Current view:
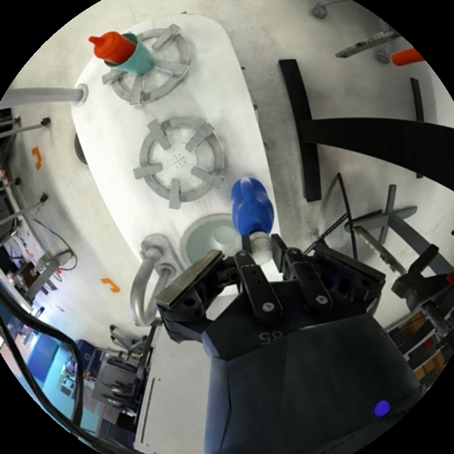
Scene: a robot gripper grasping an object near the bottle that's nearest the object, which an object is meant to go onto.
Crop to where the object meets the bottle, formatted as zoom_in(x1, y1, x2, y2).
zoom_in(210, 190, 310, 290)
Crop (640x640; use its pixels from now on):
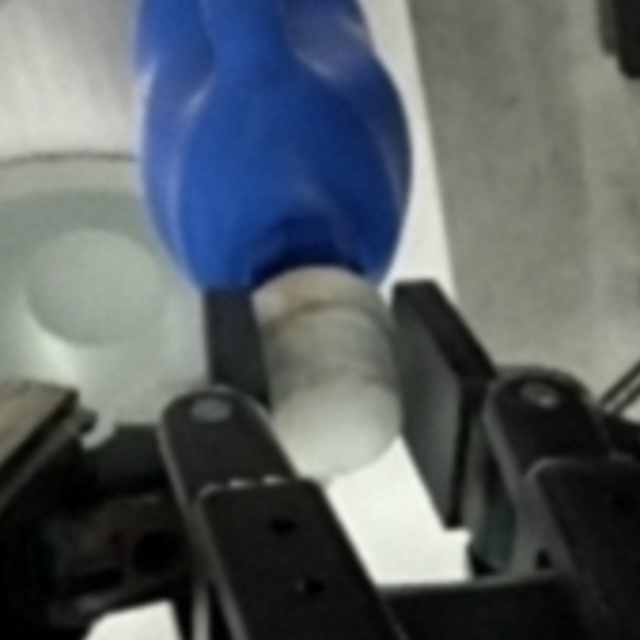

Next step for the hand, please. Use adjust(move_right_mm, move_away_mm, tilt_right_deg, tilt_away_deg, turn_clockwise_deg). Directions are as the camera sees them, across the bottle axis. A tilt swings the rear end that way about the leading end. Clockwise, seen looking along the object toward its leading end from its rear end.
adjust(0.2, -2.2, -1, 0, 0)

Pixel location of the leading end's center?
[313, 332]

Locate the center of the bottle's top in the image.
[305, 291]

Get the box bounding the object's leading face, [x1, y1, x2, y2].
[234, 265, 391, 394]

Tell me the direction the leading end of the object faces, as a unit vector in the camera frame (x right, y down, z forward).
[0.01, -0.50, 0.87]

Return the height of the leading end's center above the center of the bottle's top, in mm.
8 mm

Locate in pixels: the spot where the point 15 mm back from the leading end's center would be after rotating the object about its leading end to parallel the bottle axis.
[326, 391]

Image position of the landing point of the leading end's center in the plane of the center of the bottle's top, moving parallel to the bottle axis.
[307, 302]
